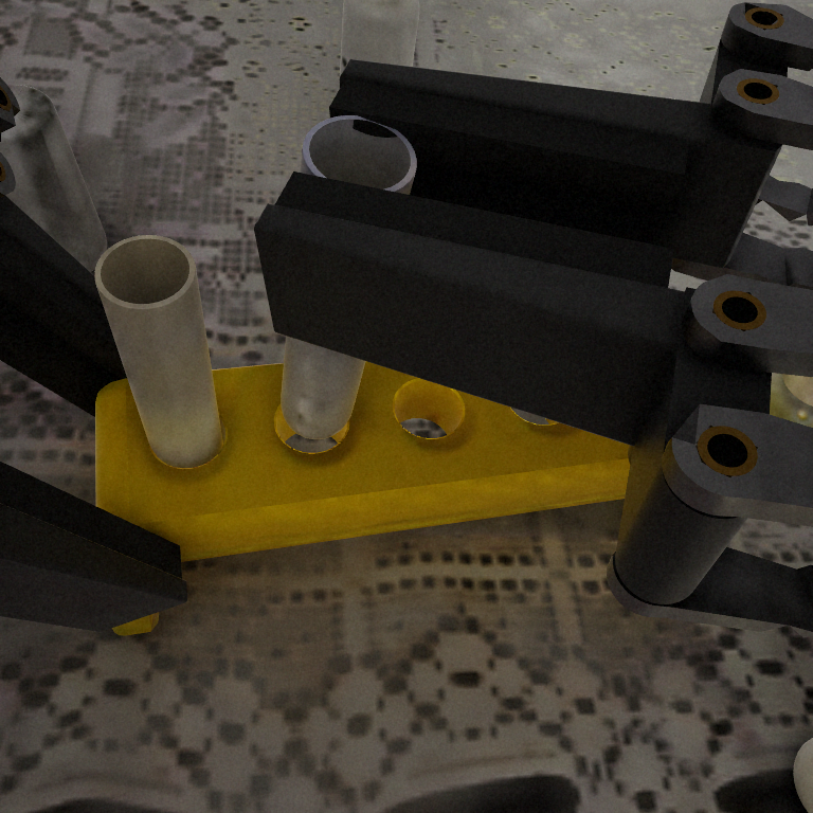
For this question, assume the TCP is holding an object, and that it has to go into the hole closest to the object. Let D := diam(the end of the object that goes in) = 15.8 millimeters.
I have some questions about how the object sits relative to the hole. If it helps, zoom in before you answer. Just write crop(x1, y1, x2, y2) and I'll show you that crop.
crop(200, 310, 390, 500)
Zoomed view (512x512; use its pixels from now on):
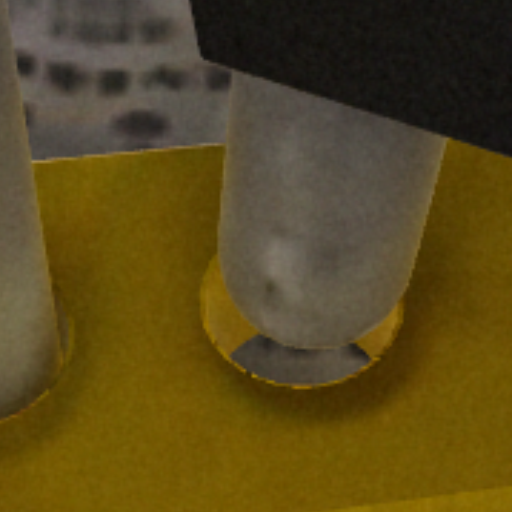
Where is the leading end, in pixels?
(309,288)
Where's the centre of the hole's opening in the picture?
(302,299)
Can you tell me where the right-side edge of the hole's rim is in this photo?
(399,302)
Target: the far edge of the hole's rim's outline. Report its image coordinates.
(305,218)
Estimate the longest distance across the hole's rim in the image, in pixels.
193 px
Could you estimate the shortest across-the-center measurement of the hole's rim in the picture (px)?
162 px
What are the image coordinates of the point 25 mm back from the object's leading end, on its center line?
(339,115)
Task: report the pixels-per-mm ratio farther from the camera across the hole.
10.2
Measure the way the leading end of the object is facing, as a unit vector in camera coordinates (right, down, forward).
[-0.18, 0.52, 0.84]
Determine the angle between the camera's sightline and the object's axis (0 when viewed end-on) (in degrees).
31 degrees
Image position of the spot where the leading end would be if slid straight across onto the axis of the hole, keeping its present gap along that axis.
(303,289)
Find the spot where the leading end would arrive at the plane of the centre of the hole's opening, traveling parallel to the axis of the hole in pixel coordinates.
(309,297)
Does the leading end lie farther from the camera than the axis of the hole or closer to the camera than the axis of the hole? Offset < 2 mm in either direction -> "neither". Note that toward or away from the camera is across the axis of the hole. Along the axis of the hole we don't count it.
neither
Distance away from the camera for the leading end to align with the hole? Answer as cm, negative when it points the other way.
0.0
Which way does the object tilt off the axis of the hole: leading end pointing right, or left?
Left
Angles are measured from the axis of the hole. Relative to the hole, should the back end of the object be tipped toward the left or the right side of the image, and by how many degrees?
Toward the left side, 4 degrees
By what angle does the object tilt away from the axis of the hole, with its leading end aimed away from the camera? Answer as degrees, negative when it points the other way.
1
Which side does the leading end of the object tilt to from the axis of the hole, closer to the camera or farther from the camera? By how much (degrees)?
Farther, 1 degree
